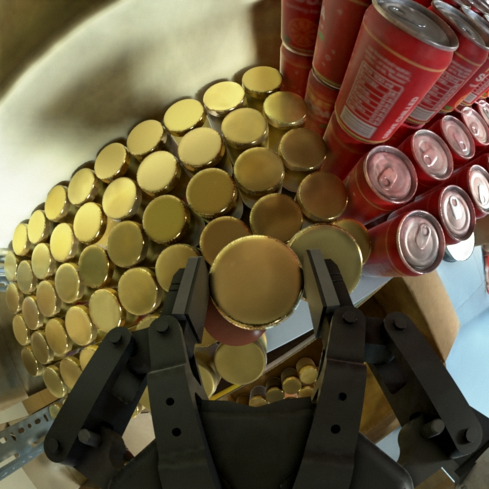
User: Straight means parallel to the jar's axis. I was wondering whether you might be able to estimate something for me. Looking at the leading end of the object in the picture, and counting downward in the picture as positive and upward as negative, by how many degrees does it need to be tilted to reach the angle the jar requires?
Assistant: -17°
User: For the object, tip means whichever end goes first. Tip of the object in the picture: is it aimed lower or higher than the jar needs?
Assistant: lower
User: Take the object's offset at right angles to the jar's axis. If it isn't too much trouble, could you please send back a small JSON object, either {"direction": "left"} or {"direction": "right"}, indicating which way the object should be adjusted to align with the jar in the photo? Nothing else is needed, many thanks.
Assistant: {"direction": "left"}
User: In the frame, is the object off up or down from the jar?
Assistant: up
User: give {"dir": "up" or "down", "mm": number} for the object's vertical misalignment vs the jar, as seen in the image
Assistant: {"dir": "up", "mm": 18}
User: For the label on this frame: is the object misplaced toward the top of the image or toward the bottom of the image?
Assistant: Top
